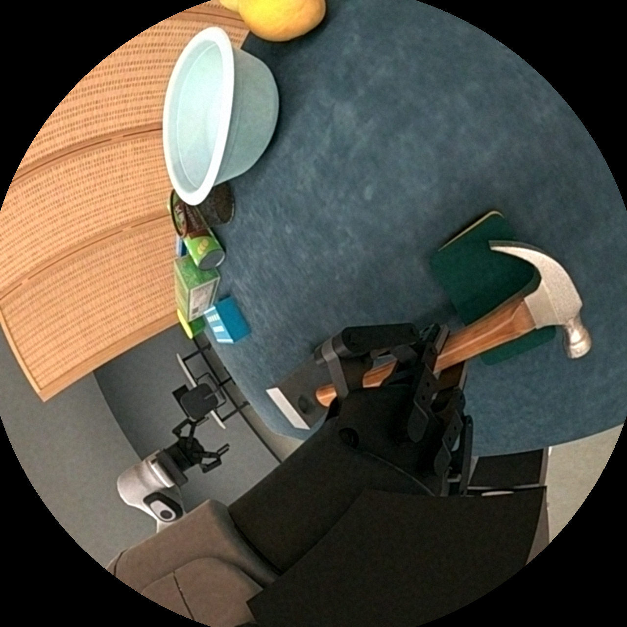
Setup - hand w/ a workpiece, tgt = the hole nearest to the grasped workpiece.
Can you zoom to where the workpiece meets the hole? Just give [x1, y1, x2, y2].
[260, 350, 360, 450]
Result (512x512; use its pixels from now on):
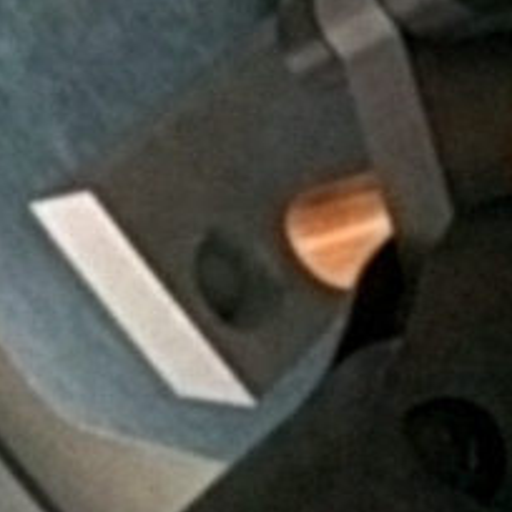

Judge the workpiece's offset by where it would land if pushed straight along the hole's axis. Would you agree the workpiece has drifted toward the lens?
No

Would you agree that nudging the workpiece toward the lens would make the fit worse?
No

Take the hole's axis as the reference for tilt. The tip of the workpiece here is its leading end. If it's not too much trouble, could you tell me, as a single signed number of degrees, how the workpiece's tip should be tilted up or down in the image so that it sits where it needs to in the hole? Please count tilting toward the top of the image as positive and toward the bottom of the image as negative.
+5°

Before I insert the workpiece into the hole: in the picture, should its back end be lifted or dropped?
Dropped

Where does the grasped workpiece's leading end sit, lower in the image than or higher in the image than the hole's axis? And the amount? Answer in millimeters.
8.7 mm higher
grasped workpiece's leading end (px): (325, 239)
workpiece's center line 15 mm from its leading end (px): (355, 230)
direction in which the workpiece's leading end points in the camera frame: [-0.47, 0.45, 0.76]
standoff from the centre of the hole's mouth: 30.4 mm
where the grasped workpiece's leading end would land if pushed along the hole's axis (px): (269, 245)
